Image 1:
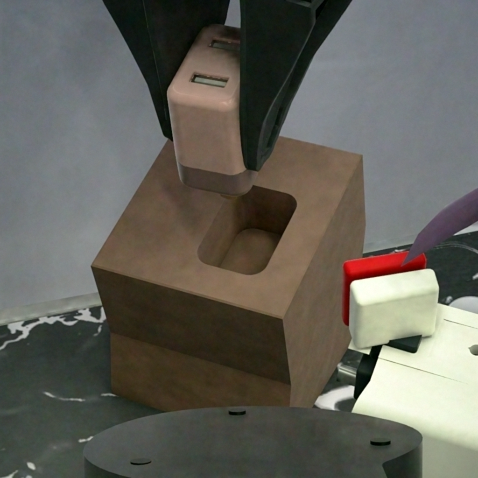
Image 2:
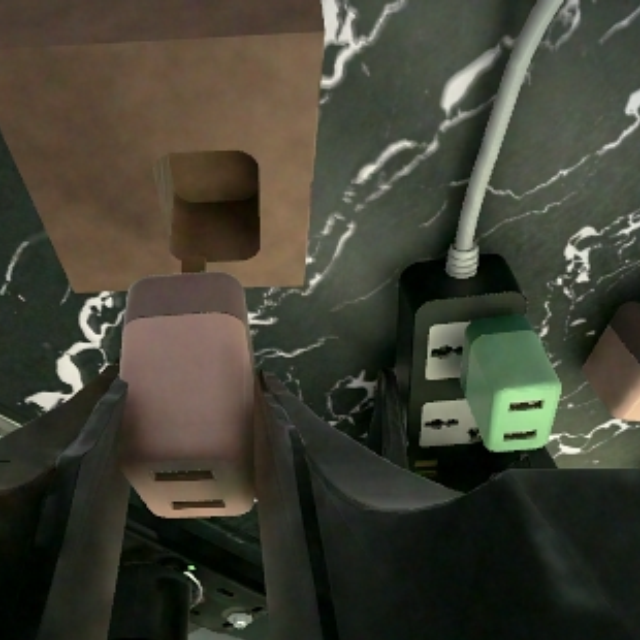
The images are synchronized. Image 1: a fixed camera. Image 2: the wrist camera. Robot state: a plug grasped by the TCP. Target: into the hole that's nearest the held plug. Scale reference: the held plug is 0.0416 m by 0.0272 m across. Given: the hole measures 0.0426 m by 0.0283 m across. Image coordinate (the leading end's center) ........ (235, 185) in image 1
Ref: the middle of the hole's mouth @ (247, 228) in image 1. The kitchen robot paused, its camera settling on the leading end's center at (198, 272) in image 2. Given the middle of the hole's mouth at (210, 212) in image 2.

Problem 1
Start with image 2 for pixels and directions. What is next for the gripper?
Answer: Twist the plug 4° clockwise, as seen from its back end. Shift the plug 2.9 mm right. Then slide it straight in.

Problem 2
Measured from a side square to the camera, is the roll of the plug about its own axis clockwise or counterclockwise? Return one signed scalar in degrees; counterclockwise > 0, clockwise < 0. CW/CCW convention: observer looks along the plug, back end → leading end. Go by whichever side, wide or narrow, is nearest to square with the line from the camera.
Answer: 11

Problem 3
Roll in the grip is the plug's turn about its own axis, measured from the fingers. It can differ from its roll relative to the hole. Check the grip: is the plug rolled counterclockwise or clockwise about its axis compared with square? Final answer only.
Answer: Counterclockwise
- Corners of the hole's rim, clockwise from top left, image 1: (235, 180), (302, 196), (260, 278), (191, 260)
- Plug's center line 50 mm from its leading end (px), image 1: (221, 85)
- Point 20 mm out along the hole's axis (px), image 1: (242, 193)
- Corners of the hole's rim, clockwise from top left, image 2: (149, 153), (258, 149), (260, 260), (172, 263)
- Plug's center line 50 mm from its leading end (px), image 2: (191, 444)
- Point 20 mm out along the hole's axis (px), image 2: (208, 266)
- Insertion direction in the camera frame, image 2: [0.01, -0.86, 0.50]
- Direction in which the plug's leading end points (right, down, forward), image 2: [0.00, -0.86, 0.52]
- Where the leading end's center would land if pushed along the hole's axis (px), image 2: (200, 211)
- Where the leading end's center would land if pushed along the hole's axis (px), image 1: (241, 225)

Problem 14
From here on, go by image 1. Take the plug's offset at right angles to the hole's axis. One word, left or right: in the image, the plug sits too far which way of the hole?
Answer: left
